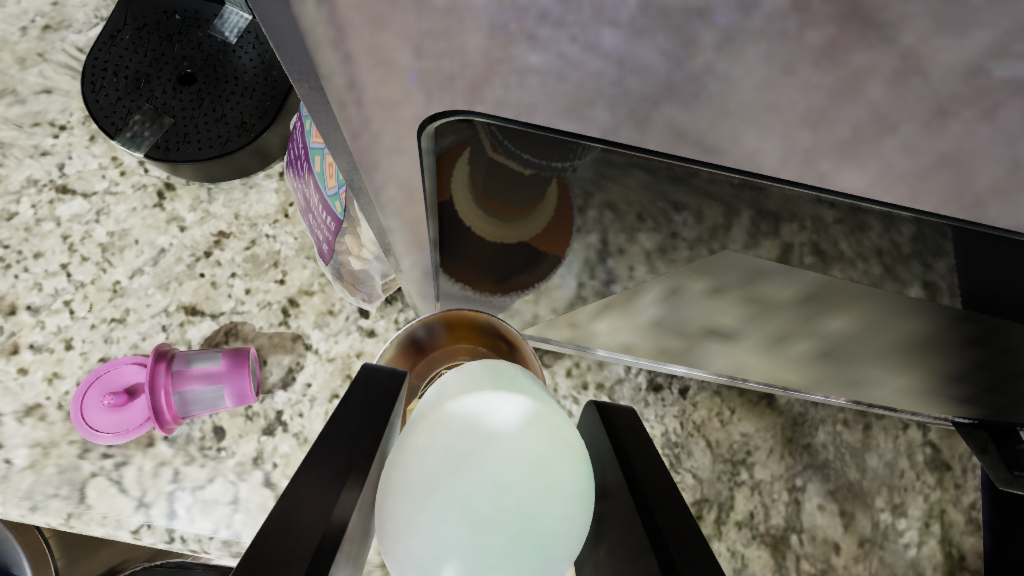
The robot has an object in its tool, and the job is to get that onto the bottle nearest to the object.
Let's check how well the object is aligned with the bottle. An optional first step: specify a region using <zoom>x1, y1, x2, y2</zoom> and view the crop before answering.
<zoom>340, 316, 600, 576</zoom>
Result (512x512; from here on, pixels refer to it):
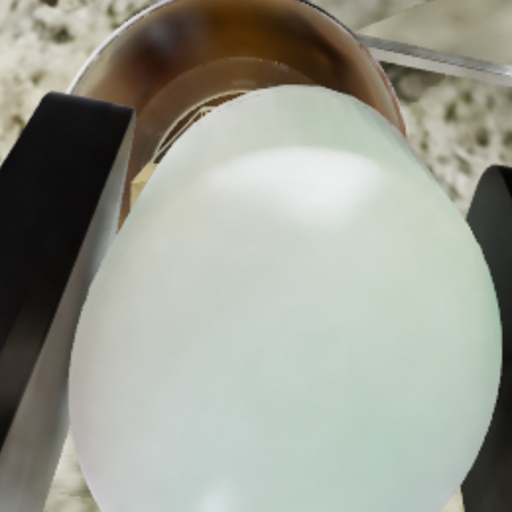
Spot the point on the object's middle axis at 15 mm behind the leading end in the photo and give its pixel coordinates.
(297, 301)
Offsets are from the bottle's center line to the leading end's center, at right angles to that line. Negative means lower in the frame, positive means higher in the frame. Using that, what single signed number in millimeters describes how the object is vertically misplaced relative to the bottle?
-1 mm
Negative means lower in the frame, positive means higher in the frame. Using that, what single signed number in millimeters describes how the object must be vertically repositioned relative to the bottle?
+1 mm
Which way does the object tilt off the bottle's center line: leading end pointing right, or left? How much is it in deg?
2 deg right
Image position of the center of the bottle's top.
(249, 226)
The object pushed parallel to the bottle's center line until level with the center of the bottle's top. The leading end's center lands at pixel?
(282, 234)
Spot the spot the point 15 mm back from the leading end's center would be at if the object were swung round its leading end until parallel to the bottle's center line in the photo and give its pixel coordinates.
(305, 275)
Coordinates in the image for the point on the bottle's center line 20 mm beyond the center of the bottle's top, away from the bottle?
(263, 268)
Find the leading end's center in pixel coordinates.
(286, 241)
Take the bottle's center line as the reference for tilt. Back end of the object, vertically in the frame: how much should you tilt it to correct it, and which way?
7°, up
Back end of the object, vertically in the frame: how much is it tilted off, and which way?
7°, down
